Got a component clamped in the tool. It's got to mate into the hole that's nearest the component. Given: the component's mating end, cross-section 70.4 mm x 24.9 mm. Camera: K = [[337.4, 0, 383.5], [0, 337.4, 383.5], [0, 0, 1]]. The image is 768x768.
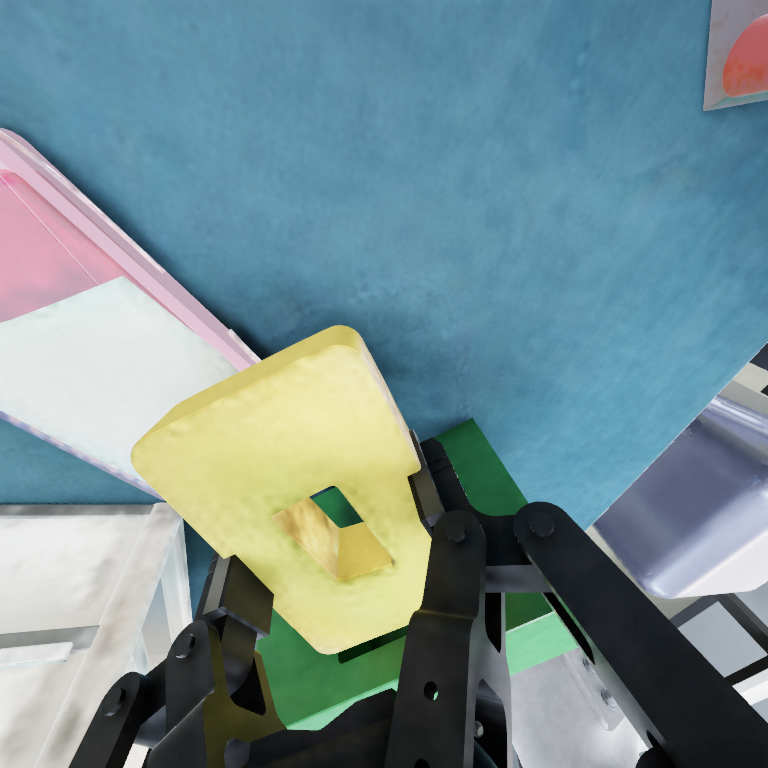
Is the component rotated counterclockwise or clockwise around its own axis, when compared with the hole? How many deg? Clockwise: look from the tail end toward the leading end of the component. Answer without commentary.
0 degrees
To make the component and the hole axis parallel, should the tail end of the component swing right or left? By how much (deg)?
right, 1 degree
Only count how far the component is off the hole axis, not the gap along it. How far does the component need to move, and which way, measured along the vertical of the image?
2.5 mm toward the top
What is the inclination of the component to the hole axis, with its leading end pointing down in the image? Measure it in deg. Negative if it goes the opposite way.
+12
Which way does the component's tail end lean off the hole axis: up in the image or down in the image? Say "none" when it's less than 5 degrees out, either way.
up
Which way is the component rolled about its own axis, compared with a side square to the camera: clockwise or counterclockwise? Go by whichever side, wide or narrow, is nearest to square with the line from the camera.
clockwise
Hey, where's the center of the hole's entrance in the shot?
[406, 598]
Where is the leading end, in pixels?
[401, 596]
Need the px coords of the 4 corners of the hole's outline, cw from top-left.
[334, 599], [467, 537], [493, 596], [338, 665]
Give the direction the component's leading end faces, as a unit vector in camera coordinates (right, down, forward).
[0.45, 0.81, 0.39]
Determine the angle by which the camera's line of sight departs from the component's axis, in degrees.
39 degrees
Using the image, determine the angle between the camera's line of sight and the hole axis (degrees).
29 degrees
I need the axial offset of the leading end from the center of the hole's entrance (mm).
10.1 mm
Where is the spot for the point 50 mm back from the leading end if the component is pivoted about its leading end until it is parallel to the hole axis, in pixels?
[340, 545]
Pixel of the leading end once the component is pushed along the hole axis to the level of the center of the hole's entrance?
[410, 604]
